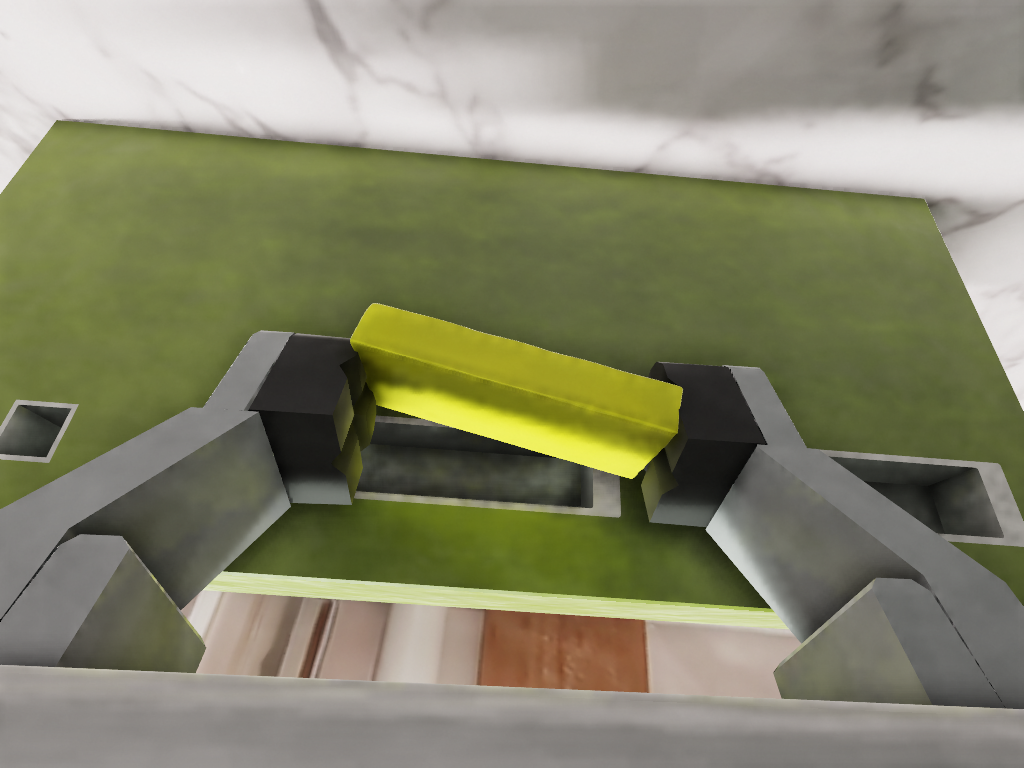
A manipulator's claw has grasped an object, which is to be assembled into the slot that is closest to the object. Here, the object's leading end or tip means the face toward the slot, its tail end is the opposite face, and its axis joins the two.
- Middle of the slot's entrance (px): [453, 461]
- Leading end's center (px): [507, 422]
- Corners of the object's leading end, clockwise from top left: [389, 369], [640, 440], [633, 480], [373, 404]
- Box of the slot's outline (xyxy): [303, 417, 593, 508]
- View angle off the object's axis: 24°
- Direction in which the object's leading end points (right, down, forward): [-0.07, 0.46, 0.88]
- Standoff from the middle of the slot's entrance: 10 mm
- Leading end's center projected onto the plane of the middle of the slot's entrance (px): [504, 445]
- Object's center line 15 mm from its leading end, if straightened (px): [513, 378]
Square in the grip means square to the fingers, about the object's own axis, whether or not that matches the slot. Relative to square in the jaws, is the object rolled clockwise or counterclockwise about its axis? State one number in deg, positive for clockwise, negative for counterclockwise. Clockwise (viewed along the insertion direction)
13
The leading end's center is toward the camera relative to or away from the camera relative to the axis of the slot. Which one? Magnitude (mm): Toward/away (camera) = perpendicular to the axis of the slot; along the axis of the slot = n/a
Away, 3 mm
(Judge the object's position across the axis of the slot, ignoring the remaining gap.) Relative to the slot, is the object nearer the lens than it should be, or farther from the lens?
Farther
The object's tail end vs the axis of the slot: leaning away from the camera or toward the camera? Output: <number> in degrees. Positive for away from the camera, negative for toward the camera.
-1
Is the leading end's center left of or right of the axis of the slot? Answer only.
Right
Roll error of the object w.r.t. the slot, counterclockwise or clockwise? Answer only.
Clockwise
